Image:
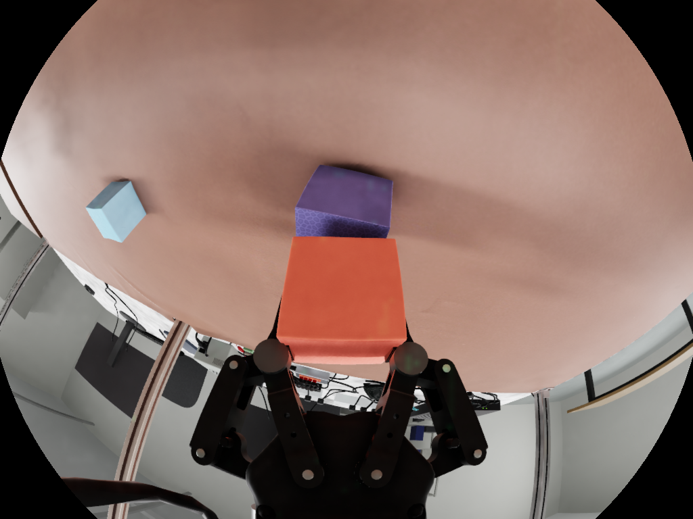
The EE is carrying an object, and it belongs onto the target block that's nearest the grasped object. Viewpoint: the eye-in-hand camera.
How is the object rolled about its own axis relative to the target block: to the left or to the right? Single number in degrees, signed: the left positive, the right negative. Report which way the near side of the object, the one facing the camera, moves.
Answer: 2.7
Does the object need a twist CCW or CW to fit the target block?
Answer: It needs a 2.7° twist CW.
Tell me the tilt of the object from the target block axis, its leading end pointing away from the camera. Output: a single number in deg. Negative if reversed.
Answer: -5.2
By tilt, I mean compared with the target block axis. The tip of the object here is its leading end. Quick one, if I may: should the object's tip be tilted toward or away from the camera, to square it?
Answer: Away
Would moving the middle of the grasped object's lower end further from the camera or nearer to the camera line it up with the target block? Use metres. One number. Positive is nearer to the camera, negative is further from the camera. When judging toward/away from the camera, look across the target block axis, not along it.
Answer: 0.0022
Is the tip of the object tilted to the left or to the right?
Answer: The tip is tilted to the left.
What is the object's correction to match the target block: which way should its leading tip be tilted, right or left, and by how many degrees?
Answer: Right, 12.0 degrees
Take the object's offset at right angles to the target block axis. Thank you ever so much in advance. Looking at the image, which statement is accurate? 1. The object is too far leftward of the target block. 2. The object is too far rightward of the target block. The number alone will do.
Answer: 2
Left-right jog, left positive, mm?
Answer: 5.7 mm
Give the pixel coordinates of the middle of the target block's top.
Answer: (336,250)
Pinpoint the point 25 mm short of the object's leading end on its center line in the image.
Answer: (341,299)
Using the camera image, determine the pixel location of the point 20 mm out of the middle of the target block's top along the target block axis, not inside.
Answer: (330,272)
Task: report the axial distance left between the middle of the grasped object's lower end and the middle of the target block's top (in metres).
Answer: 0.0097
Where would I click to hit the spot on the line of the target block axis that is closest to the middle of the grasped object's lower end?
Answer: (333,260)
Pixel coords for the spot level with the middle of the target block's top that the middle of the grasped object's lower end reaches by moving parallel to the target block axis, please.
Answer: (344,254)
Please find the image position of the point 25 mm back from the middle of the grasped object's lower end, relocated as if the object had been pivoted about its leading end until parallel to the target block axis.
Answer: (333,295)
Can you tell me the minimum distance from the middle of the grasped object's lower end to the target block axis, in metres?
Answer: 0.0061
